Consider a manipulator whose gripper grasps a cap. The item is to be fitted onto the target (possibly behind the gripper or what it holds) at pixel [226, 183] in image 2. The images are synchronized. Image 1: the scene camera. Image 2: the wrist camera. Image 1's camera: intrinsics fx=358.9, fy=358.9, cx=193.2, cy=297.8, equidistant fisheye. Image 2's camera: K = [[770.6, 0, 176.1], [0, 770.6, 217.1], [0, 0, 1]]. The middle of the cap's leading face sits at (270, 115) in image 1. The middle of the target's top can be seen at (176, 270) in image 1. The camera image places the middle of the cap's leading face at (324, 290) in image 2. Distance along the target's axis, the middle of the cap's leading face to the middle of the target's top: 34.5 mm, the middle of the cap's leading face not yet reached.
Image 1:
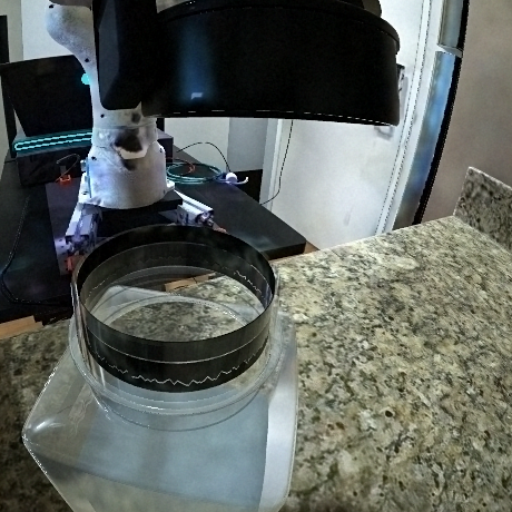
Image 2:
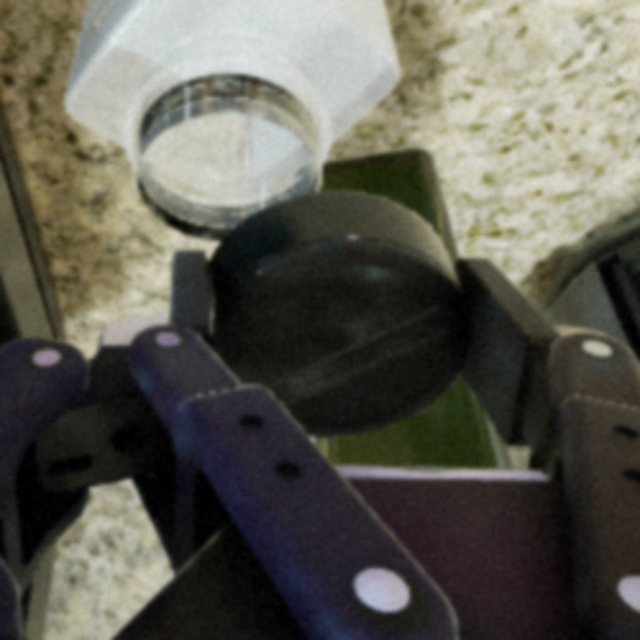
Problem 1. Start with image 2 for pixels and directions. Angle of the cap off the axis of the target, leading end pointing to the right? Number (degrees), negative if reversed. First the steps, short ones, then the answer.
Leading end at (324, 290)
10 mm back along its center line: (330, 322)
If it were straight, that would be at (327, 328)
The difference has a component of 2.1 px to the right
At about 4.76 px/mm, that's 2.1 / 4.76 = 0.4 mm
Its rear end leans asin(0.4 / 10) = 2° that way, so its leading end points to the left
=> -2
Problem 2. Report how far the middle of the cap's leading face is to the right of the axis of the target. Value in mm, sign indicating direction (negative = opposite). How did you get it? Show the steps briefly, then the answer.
Leading end at (324, 290), target at (226, 183)
Gap along the axis ≈ 34.5 mm
Pushed straight on, it lands at (313, 182)
Its miss has a component of 86.5 px to the right
Scale that way ≈ 3.96 px/mm
Offset = 86.5 / 3.96 = 21.8 mm
=> 21.8
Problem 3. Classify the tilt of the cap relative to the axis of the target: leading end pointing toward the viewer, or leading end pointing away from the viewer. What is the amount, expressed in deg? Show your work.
Leading end at (324, 290)
10 mm back along its center line: (330, 322)
If it were straight, that would be at (327, 328)
The difference has a component of 5.3 px toward the viewer
At about 2.71 px/mm, that's 5.3 / 2.71 = 2.0 mm
Its rear end leans asin(2.0 / 10) = 12° that way, so its leading end points away from the viewer
=> away, 12 degrees
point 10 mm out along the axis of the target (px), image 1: (176, 231)
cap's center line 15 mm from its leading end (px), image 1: (269, 50)
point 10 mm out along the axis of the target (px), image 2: (226, 211)
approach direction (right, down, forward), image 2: [0.05, -0.73, 0.68]
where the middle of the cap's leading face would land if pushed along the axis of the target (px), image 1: (253, 250)
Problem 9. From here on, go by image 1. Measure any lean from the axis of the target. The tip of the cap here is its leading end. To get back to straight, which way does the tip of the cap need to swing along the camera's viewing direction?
Away from the camera
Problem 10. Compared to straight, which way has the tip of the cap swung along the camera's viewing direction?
Toward the camera
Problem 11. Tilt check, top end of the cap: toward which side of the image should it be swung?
Right
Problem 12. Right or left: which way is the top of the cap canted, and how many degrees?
Left, 5 degrees
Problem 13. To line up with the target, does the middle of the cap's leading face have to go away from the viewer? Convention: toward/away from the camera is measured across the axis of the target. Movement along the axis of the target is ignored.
no
